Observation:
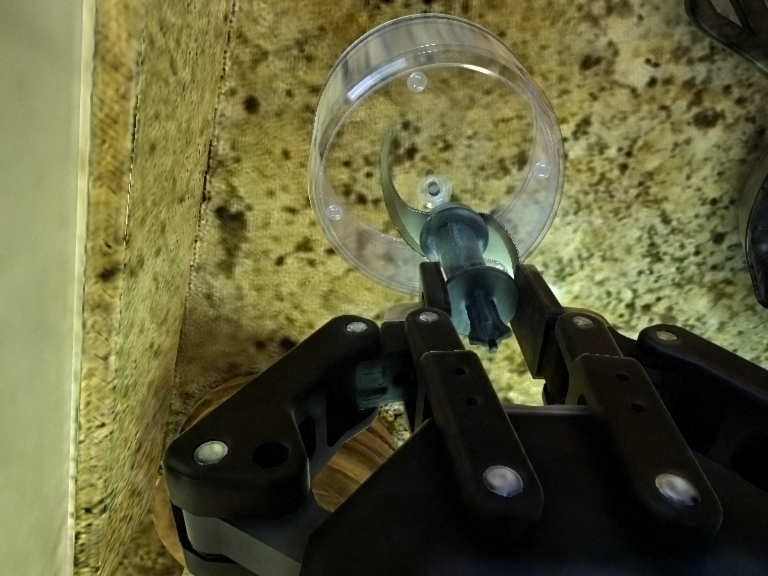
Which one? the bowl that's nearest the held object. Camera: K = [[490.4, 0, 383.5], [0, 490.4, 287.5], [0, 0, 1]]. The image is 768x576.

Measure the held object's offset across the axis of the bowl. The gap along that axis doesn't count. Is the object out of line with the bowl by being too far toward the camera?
No
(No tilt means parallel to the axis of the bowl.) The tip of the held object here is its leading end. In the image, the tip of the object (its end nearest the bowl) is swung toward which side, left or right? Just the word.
left
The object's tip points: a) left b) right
a
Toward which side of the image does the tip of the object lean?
Left
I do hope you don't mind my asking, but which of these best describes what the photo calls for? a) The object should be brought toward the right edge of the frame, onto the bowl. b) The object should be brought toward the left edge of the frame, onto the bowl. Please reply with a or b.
b
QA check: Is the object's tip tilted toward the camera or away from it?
The tip is tilted 5° toward the camera.
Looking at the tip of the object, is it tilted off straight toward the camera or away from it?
Toward
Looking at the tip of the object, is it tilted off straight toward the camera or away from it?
Toward
